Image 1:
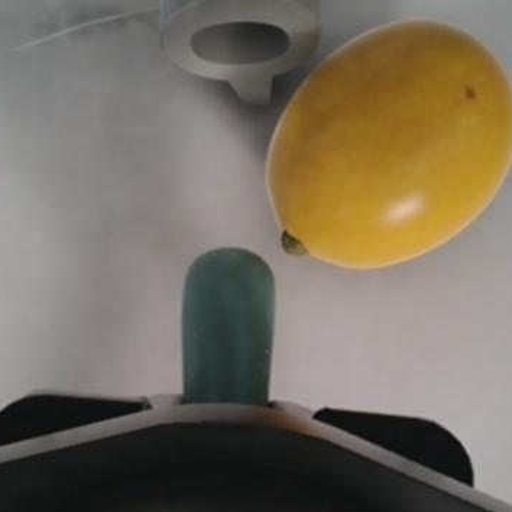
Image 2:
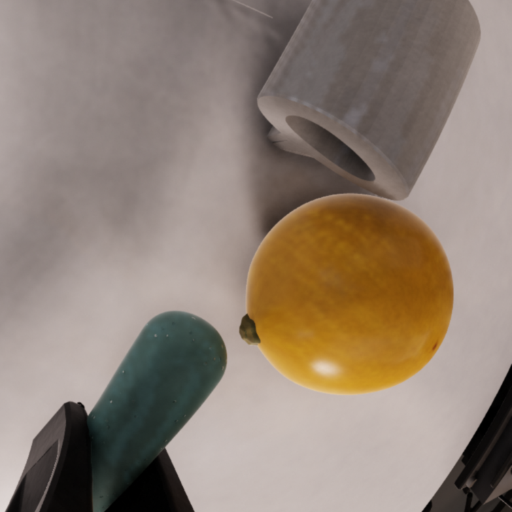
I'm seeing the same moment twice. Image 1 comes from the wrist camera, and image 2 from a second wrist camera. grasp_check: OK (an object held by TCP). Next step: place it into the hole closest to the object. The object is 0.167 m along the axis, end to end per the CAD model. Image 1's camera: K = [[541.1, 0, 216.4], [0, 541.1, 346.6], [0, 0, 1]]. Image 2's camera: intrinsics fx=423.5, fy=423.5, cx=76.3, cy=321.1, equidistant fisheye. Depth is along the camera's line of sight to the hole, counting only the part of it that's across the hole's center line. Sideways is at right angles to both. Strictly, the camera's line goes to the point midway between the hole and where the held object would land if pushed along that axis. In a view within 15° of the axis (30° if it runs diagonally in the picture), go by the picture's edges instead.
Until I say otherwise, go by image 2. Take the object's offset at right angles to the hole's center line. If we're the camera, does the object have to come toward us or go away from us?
toward us

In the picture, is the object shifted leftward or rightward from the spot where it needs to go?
It's shifted leftward.

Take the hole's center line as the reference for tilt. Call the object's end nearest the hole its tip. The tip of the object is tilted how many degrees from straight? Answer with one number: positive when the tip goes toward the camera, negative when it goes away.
-5°

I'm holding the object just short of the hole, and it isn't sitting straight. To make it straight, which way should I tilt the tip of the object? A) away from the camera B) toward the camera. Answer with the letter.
B

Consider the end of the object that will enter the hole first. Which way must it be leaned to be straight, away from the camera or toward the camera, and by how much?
Toward the camera, 5°
